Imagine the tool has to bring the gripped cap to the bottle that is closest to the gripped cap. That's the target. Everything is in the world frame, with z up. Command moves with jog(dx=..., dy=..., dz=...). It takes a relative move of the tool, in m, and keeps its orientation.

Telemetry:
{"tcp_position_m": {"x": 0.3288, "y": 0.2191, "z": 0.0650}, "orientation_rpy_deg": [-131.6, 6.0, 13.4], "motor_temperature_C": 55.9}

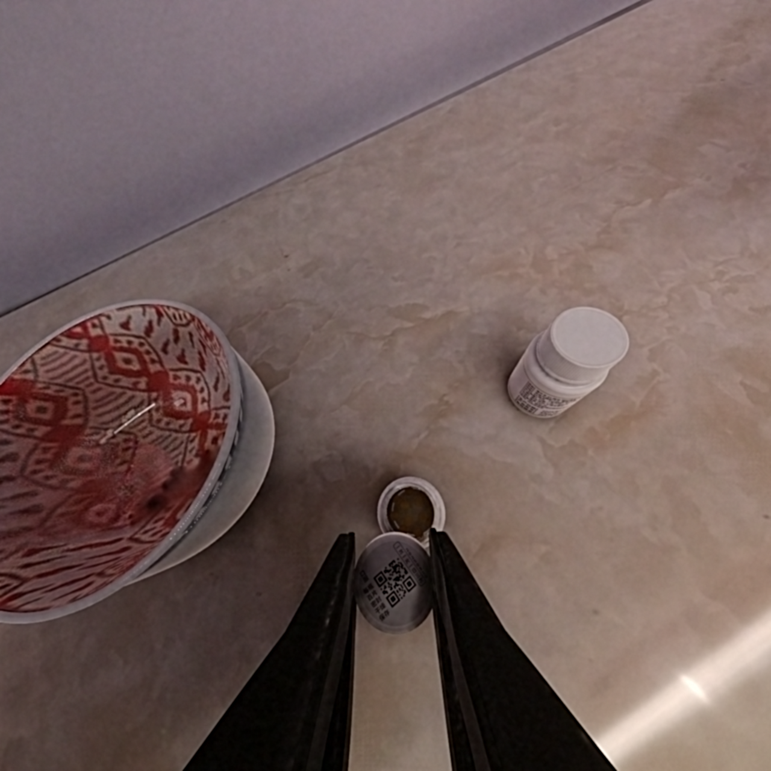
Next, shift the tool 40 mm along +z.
jog(dx=0.0000, dy=0.0000, dz=0.0400)
